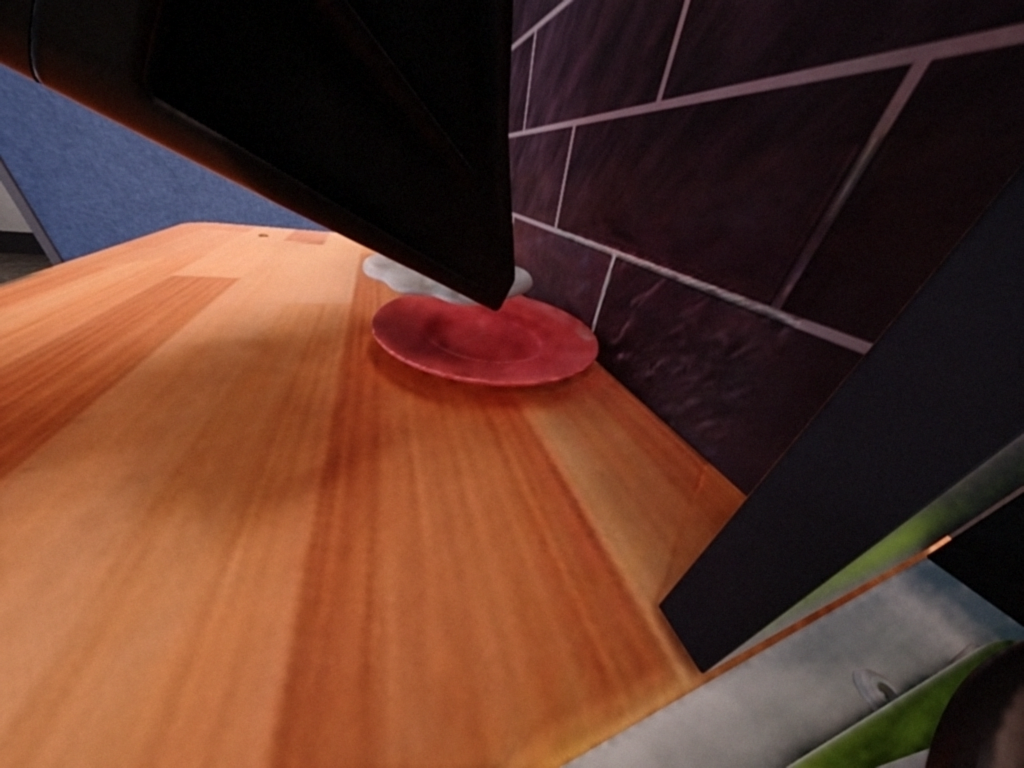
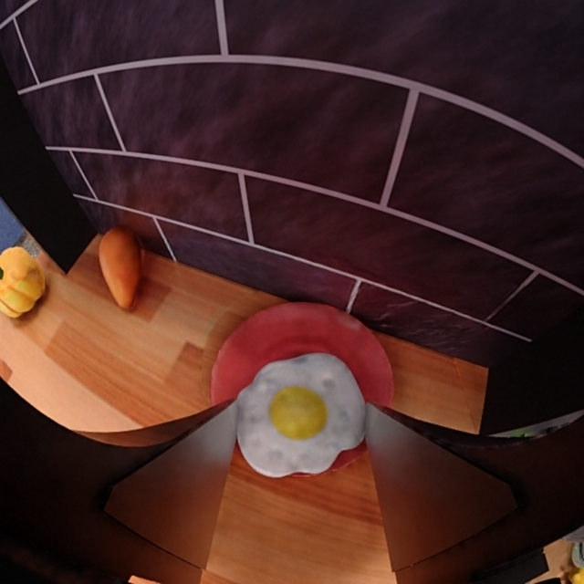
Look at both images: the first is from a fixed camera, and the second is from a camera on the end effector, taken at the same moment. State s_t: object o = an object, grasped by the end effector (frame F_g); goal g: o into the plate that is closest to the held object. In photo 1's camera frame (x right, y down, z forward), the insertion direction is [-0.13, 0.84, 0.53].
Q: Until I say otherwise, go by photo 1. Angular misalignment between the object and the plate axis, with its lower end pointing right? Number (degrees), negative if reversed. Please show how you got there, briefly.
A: Lower end at (451, 280)
10 mm back along its center line: (451, 252)
If it were straight, that would be at (452, 252)
The difference has a component of 0.3 px left
At about 2.84 px/mm, that's 0.3 / 2.84 = 0.1 mm
Its upper end leans asin(0.1 / 10) = 1° that way, so its lower end points right
So: 1
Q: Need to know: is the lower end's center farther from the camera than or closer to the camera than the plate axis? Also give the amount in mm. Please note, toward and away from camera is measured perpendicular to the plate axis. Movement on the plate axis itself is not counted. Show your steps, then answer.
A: Photo 1: lower end at (451, 280), plate at (489, 324)
Photo 2: lower end at (299, 414), plate at (305, 384)
Let g be the gap along the axis, d the offset away from photo 1's camera, and s the offset to the right in photo 1
s ≈ -16.5 mm
In photo 1 it looks 14.6 mm out along the axis: 0.93 g + 0.38 d + 0.02 s = 14.6
In photo 2 it looks 0.1 mm across the axis (right is positive): -0.9 d + 0.43 s = 0.1
Solving: g = 19.3 mm, d = -8.0 mm
So: Closer, 8.0 mm
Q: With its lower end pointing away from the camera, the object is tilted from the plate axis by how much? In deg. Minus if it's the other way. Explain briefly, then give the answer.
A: If it were straight, the object would be seen about 75° from end-on
It's seen about 74° from end-on
Its upper end leans 75 - 74 = 1° closer to the camera, so its lower end points farther from the camera
So: 1
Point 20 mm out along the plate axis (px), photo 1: (494, 278)
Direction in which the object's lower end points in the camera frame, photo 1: [-0.12, 0.83, 0.54]
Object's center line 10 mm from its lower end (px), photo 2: (300, 411)
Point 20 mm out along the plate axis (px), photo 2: (306, 375)
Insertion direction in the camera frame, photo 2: [0.00, 0.50, 0.86]
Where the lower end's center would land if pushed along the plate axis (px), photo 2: (298, 419)
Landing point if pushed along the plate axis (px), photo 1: (450, 328)
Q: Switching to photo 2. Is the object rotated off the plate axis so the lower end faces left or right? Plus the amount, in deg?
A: 0°
